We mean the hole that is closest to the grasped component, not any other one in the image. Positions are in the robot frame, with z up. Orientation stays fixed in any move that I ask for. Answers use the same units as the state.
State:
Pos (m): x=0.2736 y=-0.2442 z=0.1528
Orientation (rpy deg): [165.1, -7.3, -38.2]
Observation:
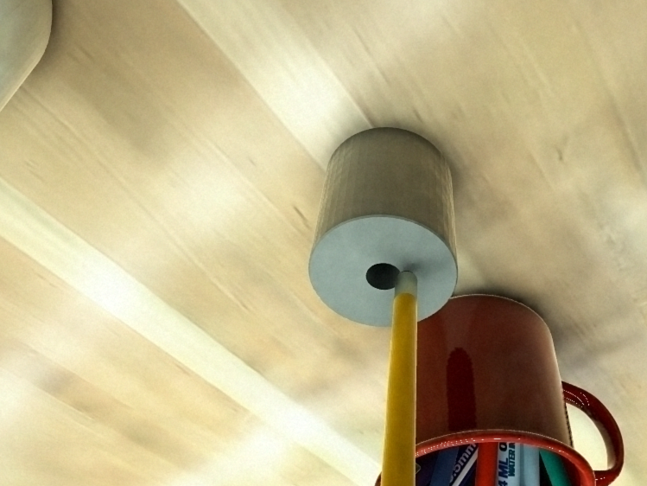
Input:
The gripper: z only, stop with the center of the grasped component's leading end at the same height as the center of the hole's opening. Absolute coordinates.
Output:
x=0.2736 y=-0.2442 z=0.1495
